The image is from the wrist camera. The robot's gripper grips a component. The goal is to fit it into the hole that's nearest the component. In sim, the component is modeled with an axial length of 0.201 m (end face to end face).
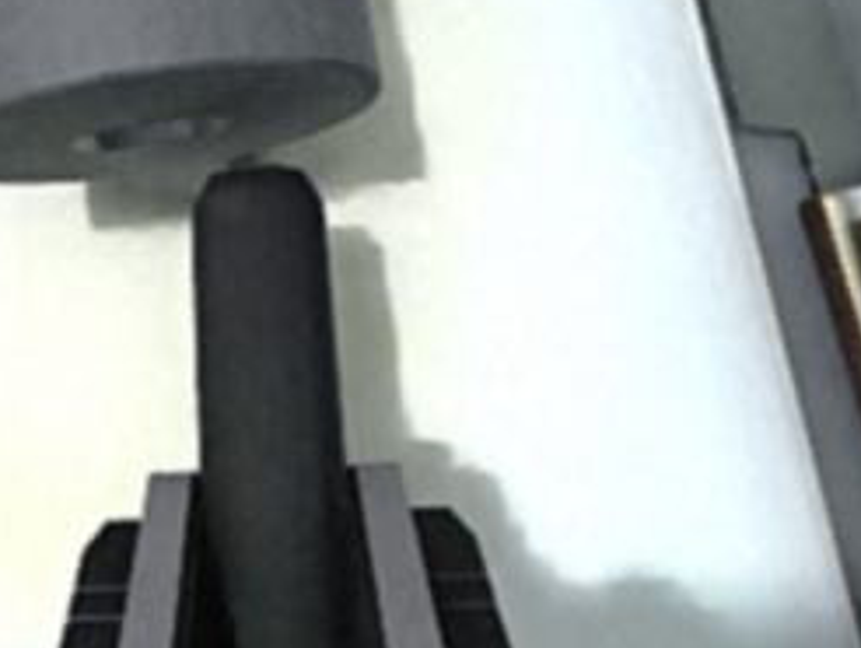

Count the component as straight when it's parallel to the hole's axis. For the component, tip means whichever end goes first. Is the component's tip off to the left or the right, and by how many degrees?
The right, 6°
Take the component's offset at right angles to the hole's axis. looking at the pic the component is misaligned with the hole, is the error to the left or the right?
to the right
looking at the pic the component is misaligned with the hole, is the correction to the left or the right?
to the left
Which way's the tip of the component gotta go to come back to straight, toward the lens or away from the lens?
Toward
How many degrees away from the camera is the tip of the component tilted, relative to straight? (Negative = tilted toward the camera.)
15°
